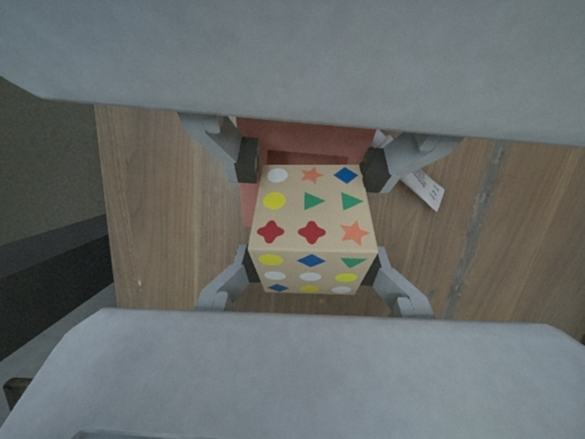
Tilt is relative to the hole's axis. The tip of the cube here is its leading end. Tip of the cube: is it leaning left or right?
Right.

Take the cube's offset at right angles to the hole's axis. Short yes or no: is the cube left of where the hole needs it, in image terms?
No

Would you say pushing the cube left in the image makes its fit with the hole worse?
No

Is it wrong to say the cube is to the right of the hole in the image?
No

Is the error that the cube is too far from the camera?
No

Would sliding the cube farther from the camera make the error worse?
No

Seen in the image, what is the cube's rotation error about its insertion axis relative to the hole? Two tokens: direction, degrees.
anticlockwise 8

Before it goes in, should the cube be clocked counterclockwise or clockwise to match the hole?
clockwise

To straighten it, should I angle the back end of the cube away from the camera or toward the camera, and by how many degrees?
Toward the camera, 12 degrees

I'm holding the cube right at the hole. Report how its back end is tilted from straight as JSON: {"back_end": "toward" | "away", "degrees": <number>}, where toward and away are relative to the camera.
{"back_end": "away", "degrees": 12}

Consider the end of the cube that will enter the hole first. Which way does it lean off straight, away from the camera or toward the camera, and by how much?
Toward the camera, 12°
